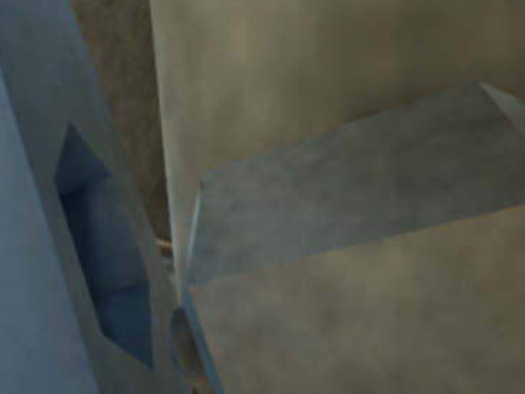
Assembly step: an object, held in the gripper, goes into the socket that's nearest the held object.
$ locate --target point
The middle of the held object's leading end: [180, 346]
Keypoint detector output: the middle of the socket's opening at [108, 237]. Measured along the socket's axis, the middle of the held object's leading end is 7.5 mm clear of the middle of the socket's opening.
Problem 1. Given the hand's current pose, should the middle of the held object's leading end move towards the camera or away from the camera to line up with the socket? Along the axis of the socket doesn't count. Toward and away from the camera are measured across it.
away

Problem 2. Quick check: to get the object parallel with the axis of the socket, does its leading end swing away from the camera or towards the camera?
towards

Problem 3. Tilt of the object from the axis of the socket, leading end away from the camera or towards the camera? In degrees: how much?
14 degrees away

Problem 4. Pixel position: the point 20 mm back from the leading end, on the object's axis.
[360, 313]

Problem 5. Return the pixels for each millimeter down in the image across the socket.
7.2

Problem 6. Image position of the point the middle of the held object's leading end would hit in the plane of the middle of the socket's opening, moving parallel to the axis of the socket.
[120, 364]
